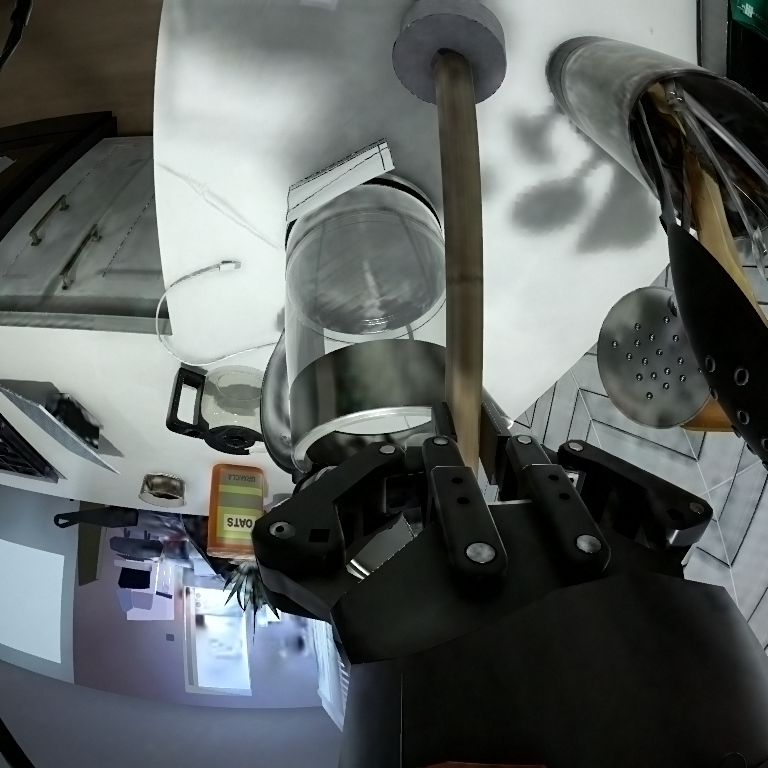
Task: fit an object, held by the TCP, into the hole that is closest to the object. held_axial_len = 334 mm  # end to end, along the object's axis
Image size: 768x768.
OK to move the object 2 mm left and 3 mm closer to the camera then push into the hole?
No. That move goes the wrong way. Tilt the object's back end 11° left and 18° closer to the camera, pivoting on its leading end. Shift the object 2 mm left and 3 mm farther from the camera. Then push it straight in.
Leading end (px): (452, 62)
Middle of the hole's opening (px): (448, 63)
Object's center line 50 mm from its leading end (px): (457, 122)
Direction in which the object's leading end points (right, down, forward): [0.03, -1.00, -0.02]
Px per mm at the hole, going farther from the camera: 1.4
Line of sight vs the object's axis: 42°
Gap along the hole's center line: 3 mm
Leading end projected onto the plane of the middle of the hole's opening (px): (452, 60)
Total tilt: 21°
